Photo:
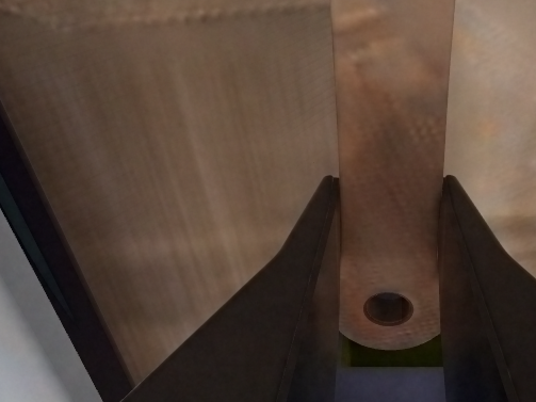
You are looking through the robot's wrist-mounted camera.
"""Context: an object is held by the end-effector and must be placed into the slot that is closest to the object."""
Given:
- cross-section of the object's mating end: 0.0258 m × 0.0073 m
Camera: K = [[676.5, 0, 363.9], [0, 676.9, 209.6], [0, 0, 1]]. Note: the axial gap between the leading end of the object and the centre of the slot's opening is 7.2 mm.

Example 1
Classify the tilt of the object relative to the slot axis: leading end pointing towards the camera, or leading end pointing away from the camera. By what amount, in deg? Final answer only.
away, 1 degree

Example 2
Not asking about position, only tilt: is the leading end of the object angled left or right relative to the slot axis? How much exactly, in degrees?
left, 1 degree

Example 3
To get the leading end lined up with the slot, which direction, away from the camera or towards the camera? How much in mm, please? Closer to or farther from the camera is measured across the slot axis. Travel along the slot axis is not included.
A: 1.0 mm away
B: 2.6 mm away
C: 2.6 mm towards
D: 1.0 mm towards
B

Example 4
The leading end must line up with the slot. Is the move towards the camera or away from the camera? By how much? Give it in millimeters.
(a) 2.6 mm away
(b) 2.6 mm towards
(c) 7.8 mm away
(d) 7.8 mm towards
a
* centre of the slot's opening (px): x=408, y=350
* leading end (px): x=388, y=338
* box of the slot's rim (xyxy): [346, 334, 472, 366]
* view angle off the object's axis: 40 degrees
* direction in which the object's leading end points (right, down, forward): [0.01, 0.77, 0.64]
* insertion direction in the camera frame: [0.03, 0.78, 0.62]
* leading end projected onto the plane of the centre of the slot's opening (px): x=389, y=359
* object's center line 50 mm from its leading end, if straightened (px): x=385, y=143
